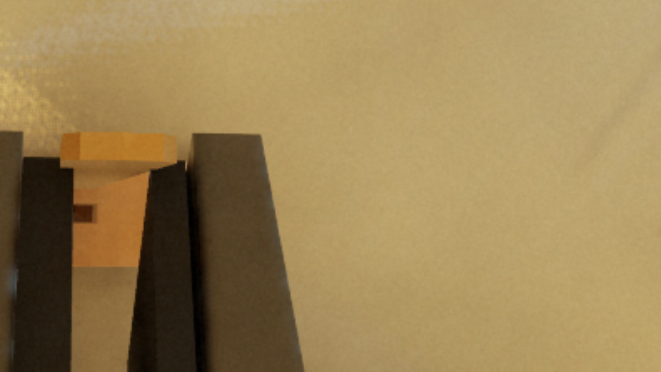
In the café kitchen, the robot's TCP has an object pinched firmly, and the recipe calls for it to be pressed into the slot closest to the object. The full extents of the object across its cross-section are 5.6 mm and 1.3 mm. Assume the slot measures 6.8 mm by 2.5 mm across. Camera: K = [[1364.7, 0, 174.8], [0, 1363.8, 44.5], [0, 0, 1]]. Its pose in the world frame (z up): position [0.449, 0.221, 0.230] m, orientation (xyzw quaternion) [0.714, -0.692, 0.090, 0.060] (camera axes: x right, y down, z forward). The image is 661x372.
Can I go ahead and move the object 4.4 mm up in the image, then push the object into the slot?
Not yet. That move goes the wrong way. Tilt the object's tail end 7° right and 4° down in the image, pivoting on its leading end. Move the object 4.4 mm down in the image. Then push it straight in.
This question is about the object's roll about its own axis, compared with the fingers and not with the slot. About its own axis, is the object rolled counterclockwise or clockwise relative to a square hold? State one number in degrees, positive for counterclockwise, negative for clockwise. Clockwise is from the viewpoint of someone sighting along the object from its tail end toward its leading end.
0
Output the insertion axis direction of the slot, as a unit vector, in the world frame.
[0.00, 0.00, -1.00]
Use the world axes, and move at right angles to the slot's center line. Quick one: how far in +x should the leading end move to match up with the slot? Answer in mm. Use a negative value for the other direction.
-4.5
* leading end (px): [73, 184]
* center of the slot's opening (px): [69, 213]
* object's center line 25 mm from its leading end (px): [76, 181]
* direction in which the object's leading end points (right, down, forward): [-0.09, 0.11, 0.99]
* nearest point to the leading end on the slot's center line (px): [71, 214]
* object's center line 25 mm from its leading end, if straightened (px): [100, 196]
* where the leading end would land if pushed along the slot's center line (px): [71, 183]
